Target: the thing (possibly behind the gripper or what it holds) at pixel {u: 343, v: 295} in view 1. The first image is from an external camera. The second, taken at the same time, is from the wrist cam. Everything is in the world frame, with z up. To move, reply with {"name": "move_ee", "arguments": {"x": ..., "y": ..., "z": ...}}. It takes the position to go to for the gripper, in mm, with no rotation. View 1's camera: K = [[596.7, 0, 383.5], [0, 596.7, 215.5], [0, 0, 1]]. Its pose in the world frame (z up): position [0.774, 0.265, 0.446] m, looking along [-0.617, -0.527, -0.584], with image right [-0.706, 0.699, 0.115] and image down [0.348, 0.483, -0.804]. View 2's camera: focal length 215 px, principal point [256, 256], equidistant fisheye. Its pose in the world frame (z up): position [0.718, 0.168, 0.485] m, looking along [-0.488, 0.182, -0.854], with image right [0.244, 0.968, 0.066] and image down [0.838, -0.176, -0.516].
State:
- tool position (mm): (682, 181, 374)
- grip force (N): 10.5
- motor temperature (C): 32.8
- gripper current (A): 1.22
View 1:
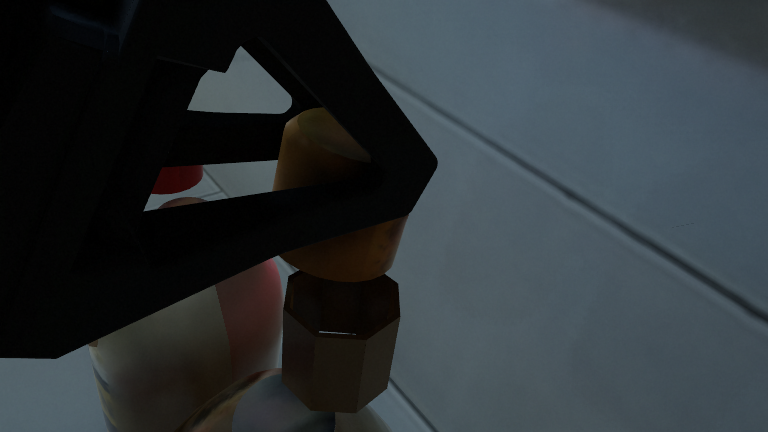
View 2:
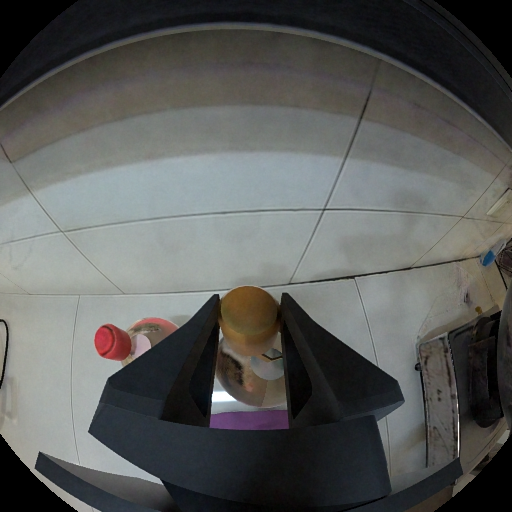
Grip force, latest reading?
10.5 N
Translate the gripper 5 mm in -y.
{"name": "move_ee", "arguments": {"x": 682, "y": 176, "z": 374}}
